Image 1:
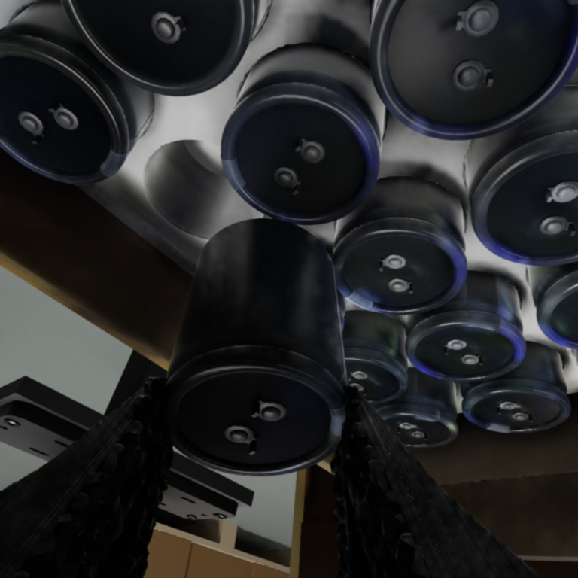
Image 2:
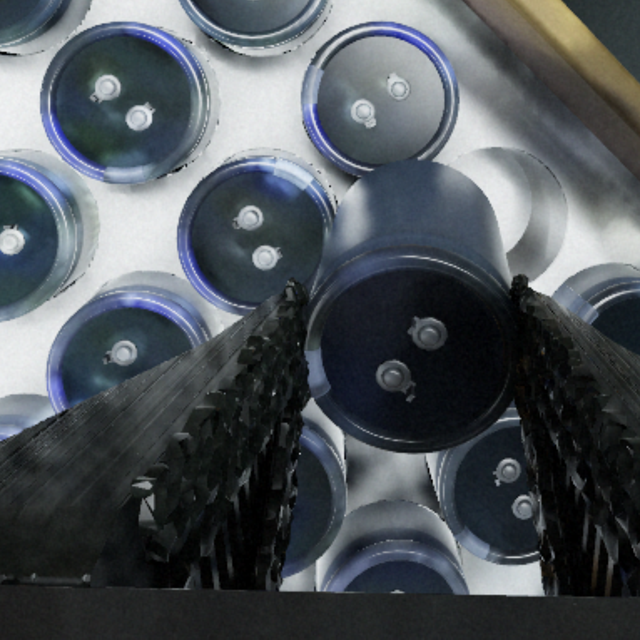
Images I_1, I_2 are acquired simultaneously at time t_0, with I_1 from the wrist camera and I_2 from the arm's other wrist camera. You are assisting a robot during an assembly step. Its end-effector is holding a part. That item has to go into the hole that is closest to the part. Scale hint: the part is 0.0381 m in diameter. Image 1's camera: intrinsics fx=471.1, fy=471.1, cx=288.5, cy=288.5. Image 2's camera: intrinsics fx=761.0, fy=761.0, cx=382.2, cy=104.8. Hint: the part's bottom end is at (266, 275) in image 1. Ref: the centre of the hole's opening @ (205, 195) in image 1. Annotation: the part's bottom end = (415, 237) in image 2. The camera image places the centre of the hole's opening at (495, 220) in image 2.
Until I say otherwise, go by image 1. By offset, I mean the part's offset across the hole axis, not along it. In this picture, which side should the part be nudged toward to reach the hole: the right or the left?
It should be nudged toward the left.

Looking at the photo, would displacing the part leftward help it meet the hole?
Yes

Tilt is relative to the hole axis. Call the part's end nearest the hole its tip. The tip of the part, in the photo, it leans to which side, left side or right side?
left

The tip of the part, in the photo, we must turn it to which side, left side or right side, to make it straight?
right

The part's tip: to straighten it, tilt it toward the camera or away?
Toward, by 15°.

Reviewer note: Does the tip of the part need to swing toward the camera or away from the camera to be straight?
The tip needs to swing 15° toward the camera.
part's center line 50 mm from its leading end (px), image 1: (254, 427)
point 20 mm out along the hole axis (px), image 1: (185, 239)
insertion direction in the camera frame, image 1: [0.17, -0.76, 0.63]
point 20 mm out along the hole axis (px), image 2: (515, 233)
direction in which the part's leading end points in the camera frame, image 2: [0.06, -0.24, 0.97]
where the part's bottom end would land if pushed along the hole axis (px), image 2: (401, 218)
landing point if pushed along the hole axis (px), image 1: (283, 211)
